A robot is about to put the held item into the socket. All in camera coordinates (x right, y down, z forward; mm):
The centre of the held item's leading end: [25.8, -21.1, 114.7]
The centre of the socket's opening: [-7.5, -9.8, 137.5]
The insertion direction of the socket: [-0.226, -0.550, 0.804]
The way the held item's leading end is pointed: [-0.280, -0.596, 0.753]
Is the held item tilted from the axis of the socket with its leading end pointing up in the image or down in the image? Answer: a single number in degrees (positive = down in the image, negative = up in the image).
-4

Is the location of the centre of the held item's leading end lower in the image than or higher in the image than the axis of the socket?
higher

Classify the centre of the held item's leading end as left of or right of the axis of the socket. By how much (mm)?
right, 29.6 mm

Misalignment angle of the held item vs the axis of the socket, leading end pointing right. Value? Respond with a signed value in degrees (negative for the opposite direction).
-3
